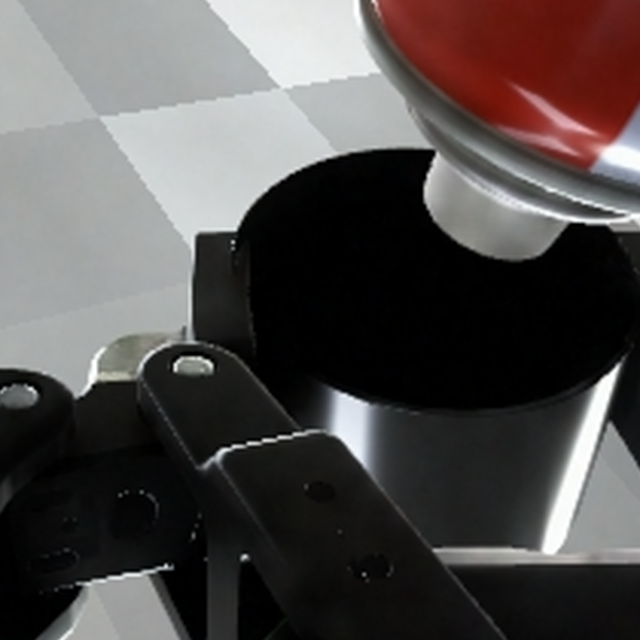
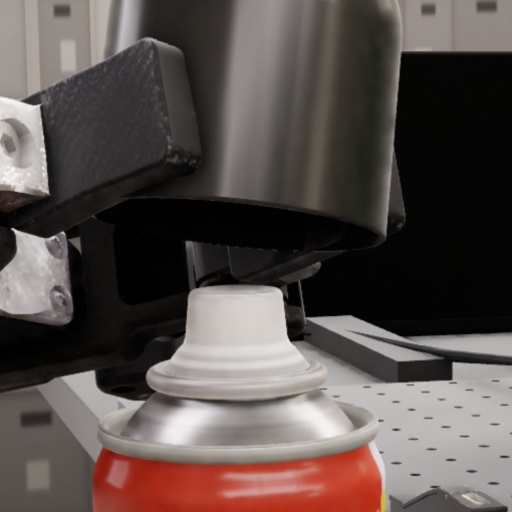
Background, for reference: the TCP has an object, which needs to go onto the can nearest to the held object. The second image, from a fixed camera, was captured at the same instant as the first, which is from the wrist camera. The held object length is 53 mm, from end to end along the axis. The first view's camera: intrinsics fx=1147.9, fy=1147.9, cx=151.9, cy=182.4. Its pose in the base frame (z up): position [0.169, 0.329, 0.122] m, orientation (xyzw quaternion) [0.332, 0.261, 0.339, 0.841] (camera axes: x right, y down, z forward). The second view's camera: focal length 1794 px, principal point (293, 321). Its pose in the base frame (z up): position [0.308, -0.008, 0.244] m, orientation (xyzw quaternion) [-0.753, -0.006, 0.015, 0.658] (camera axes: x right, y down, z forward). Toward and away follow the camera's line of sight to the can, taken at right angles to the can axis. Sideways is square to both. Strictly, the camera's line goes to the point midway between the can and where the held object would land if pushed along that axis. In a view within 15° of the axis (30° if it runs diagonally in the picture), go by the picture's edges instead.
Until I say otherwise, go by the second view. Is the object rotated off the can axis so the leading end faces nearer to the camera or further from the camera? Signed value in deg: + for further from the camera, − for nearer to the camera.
-13

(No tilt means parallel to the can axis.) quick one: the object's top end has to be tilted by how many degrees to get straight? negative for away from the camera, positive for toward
+13°

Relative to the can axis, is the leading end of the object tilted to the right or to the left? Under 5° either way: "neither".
Left

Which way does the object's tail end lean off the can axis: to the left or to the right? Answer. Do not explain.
Right

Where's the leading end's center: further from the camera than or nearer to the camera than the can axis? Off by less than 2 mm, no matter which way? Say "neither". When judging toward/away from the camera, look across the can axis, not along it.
Nearer
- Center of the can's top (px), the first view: (486, 215)
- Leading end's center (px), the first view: (430, 262)
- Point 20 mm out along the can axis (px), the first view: (426, 321)
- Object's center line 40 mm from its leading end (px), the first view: (401, 459)
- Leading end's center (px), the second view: (235, 226)
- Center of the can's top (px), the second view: (235, 289)
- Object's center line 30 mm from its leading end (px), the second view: (252, 58)
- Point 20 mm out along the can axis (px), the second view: (233, 176)
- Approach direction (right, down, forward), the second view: [0.02, 0.99, 0.13]
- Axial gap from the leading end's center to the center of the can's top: 11.4 mm
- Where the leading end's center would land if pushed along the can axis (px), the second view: (236, 291)
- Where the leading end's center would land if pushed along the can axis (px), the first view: (464, 199)

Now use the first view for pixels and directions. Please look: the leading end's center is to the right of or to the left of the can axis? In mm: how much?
Left, 3.2 mm
